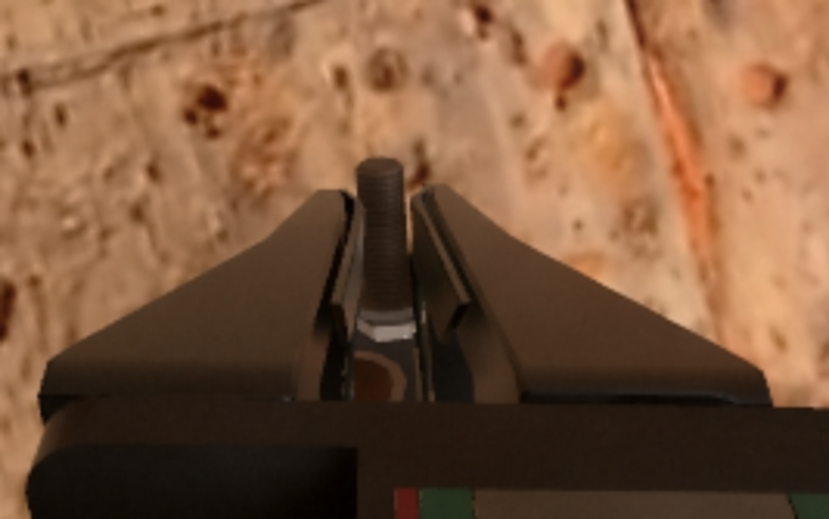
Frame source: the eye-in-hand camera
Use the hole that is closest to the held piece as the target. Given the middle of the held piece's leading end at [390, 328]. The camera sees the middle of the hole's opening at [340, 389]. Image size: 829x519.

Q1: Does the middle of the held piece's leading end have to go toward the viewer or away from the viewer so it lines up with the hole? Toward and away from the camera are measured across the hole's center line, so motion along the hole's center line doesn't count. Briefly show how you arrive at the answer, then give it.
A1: Leading end at [390, 328], hole at [340, 389]
Gap along the axis ≈ 8.0 mm
Pushed straight in, it lands at [396, 369]
Its miss has a component of 10.4 px away from the viewer
Scale that way ≈ 3.91 px/mm
Offset = 10.4 / 3.91 = 2.7 mm
Answer: Toward

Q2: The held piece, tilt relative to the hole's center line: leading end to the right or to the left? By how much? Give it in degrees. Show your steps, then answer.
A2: Leading end at [390, 328]
20 mm back along its center line: [381, 205]
If it were straight, that would be at [372, 213]
The difference has a component of 10.6 px to the right
At about 6.98 px/mm, that's 10.6 / 6.98 = 1.5 mm
Its back end leans asin(1.5 / 20) = 4° that way, so its leading end points to the left
Answer: 4 deg left

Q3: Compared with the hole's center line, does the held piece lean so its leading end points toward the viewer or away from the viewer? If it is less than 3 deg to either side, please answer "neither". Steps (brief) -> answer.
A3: Leading end at [390, 328]
20 mm back along its center line: [381, 205]
If it were straight, that would be at [372, 213]
The difference has a component of 7.7 px away from the viewer
At about 3.37 px/mm, that's 7.7 / 3.37 = 2.3 mm
Its back end leans asin(2.3 / 20) = 7° that way, so its leading end points toward the viewer
Answer: Toward

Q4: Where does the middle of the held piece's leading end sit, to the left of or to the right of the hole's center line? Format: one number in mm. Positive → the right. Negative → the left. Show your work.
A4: Leading end at [390, 328], hole at [340, 389]
Gap along the axis ≈ 8.0 mm
Pushed straight in, it lands at [396, 369]
Its miss has a component of 58.5 px to the right
Scale that way ≈ 6.47 px/mm
Offset = 58.5 / 6.47 = 9.0 mm
Answer: 9.0
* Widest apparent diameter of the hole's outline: 107 px
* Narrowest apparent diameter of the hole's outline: 65 px
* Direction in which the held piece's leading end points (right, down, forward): [0.07, 0.89, 0.44]
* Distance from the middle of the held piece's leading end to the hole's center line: 9.4 mm
